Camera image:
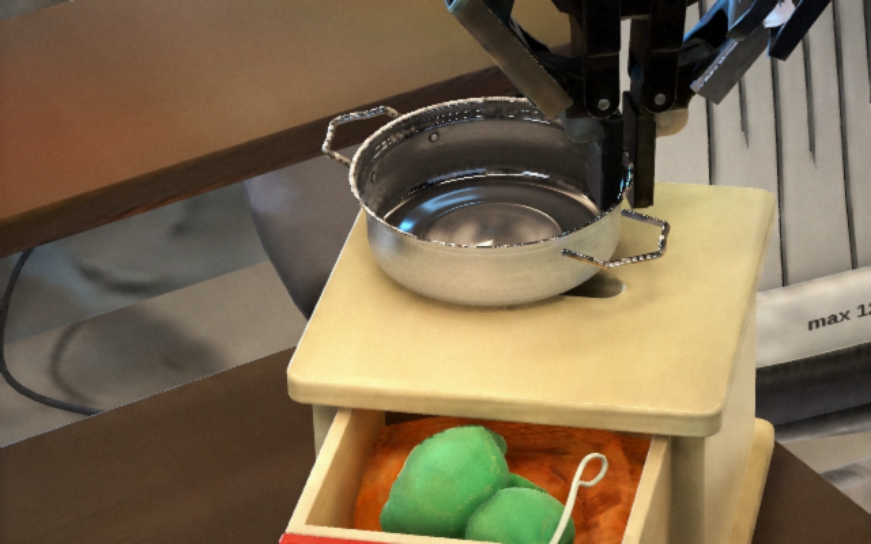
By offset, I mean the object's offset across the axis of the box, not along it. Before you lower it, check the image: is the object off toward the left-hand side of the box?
Yes
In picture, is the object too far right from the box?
No
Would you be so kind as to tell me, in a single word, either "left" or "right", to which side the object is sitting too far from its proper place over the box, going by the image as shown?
left
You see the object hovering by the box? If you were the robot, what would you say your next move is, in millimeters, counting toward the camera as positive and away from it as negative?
+22 mm
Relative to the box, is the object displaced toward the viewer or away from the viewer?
Away from the viewer
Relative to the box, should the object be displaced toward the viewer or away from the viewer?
Toward the viewer
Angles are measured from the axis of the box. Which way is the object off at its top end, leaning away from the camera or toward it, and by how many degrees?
Toward the camera, 3°
